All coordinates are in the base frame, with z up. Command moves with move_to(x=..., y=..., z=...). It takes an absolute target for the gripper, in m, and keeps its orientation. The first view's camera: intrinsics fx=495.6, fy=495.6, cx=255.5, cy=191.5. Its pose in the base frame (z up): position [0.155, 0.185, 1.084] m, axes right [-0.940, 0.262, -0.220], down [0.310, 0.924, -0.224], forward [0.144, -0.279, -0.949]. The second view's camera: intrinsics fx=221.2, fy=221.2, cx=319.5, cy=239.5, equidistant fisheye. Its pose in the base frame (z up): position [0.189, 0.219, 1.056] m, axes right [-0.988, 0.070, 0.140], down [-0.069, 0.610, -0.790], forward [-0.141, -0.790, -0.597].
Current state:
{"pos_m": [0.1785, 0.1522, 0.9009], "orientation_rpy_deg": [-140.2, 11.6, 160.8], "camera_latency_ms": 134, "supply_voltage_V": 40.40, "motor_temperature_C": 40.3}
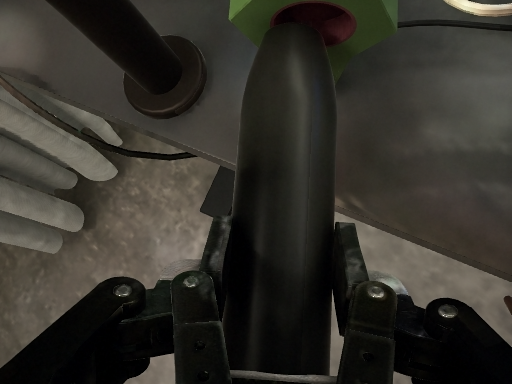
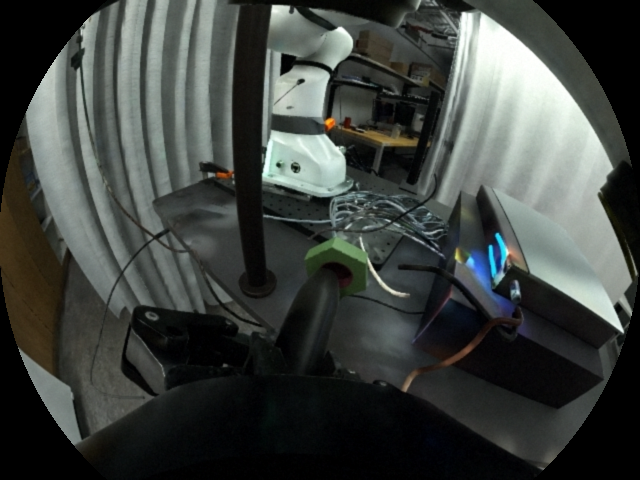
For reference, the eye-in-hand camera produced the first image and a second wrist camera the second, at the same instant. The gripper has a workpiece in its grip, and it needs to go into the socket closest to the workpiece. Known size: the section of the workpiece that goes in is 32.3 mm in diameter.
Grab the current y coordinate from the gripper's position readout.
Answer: 0.1522 m
